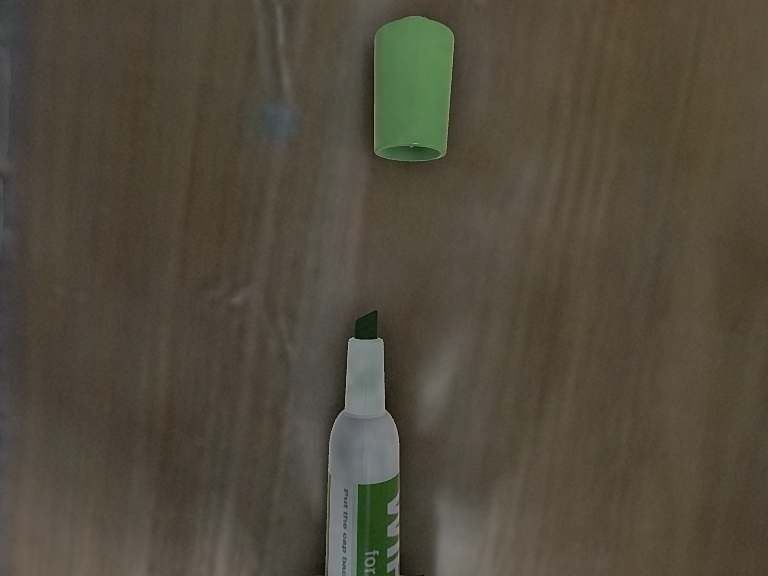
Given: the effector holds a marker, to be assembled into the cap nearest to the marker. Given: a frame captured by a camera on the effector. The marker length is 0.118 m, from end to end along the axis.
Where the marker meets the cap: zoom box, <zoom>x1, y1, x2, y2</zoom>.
<zoom>120, 0, 580, 460</zoom>
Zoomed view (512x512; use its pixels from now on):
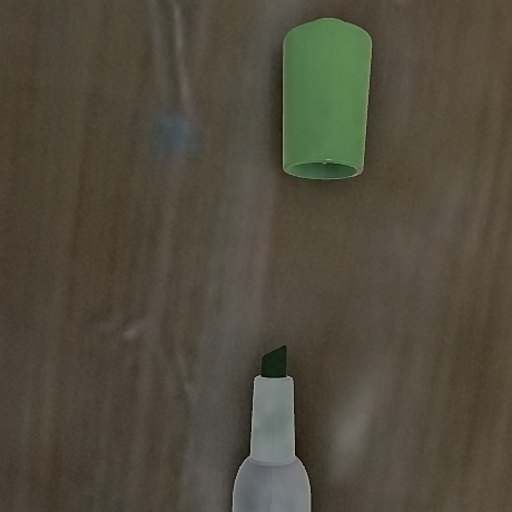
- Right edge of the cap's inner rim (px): (357, 172)
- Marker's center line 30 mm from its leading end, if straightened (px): (274, 486)

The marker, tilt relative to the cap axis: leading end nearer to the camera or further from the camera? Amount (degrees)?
Further, 4°

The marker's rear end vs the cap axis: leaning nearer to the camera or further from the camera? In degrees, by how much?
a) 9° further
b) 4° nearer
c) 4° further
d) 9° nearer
b
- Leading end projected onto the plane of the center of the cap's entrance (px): (283, 172)
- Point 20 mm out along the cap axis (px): (319, 273)
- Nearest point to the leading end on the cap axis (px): (316, 347)
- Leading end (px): (278, 344)
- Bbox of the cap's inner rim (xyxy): [288, 162, 357, 178]
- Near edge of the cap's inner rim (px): (324, 162)
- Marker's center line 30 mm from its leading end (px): (276, 490)
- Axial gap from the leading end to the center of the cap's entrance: 0.0348 m

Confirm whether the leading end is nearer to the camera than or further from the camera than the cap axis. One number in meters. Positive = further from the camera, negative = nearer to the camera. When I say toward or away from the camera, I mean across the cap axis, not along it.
0.0019
